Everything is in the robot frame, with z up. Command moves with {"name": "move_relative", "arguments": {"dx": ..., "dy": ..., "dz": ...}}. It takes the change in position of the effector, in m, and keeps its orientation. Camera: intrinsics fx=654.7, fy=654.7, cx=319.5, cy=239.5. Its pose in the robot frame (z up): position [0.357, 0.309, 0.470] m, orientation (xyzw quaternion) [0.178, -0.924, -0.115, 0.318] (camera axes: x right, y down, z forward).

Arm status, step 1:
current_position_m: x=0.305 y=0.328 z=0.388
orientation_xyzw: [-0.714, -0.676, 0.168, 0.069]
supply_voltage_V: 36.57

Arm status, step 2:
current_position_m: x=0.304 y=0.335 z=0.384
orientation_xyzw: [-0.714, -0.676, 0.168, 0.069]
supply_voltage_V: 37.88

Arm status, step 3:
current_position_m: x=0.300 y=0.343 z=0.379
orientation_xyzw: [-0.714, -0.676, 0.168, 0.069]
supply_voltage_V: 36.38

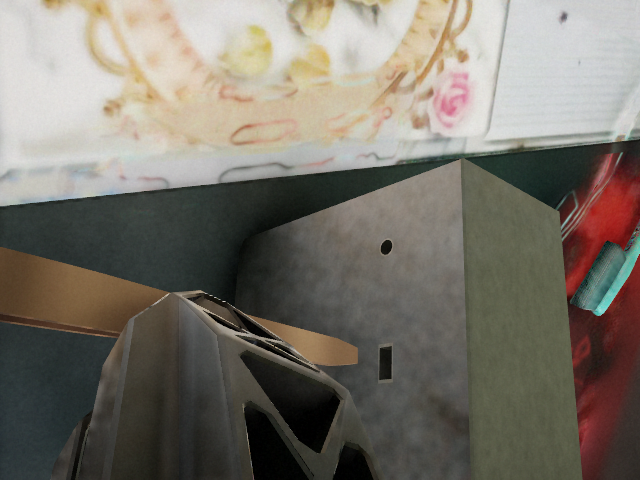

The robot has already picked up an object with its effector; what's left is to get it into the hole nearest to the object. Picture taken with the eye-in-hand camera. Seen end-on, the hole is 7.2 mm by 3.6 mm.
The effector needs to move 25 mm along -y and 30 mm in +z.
{"name": "move_relative", "arguments": {"dx": 0.000, "dy": -0.025, "dz": 0.030}}

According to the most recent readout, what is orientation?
[-0.714, -0.676, 0.168, 0.069]

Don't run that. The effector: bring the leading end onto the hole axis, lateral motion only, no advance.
{"name": "move_relative", "arguments": {"dx": 0.000, "dy": 0.001, "dz": -0.003}}

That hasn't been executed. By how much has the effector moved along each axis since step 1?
x=-0.005 y=0.015 z=-0.009
